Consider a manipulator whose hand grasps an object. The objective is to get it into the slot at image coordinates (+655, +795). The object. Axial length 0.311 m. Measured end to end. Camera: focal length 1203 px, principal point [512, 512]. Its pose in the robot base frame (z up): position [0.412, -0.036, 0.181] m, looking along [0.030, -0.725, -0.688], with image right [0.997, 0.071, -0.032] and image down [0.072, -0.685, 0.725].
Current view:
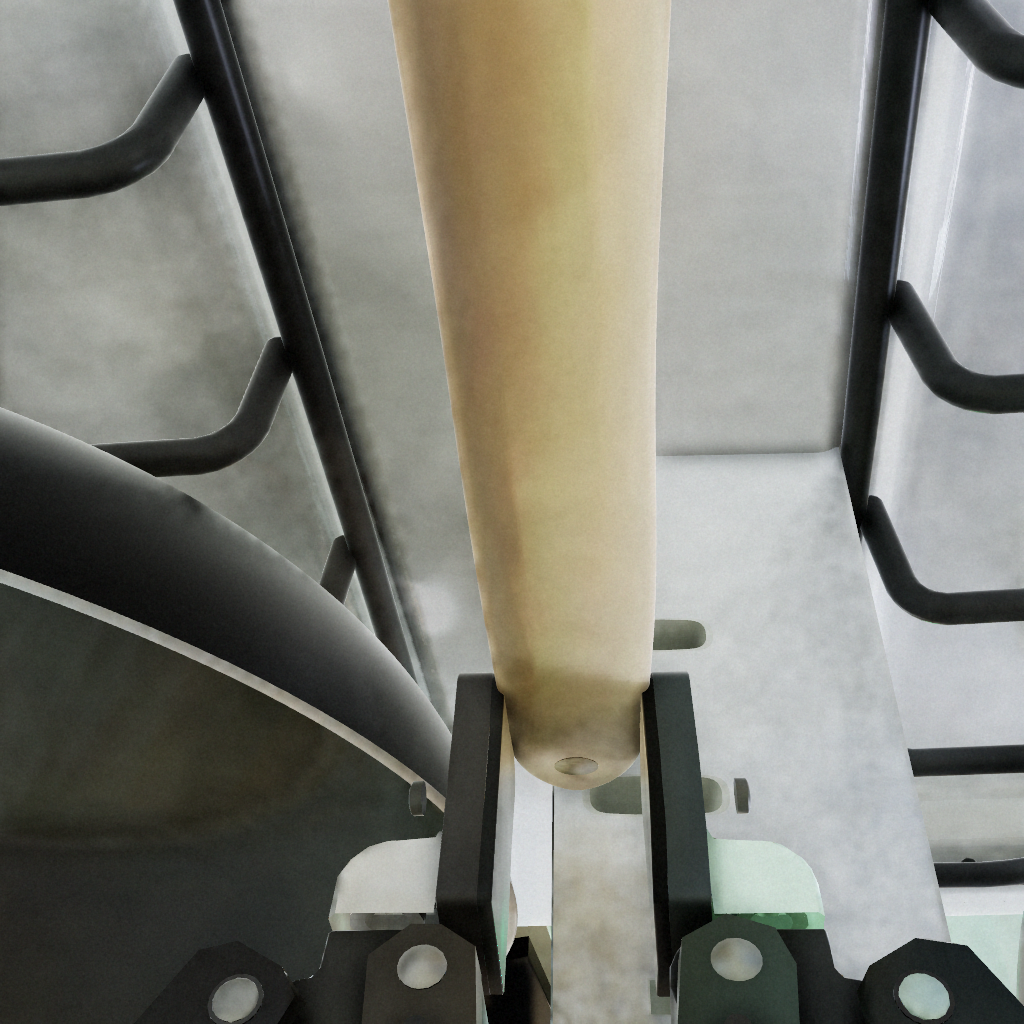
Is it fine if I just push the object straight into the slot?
Not yet. Tilt the object's rear end 9° farther from the camera, pivoting on its leading end. Shift the object 12.3 mm right and 3.7 mm farther from the camera. Then slide it straight in.
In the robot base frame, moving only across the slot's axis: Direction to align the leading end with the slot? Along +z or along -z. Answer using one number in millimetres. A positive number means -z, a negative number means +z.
3.3
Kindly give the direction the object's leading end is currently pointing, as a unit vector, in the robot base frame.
[0.15, -0.98, -0.15]
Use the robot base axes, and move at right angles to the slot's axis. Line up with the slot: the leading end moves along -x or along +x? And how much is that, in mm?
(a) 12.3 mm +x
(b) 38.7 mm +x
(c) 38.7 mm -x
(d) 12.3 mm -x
a
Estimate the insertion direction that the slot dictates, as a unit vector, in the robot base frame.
[0.13, -0.99, 0.00]
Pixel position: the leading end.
[578, 773]
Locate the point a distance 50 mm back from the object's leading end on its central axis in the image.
[563, 608]
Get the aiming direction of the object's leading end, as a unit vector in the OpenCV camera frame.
[0.08, 0.57, 0.82]
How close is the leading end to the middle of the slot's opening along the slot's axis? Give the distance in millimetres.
12.1 mm
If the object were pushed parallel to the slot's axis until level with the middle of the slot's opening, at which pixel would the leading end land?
[579, 813]
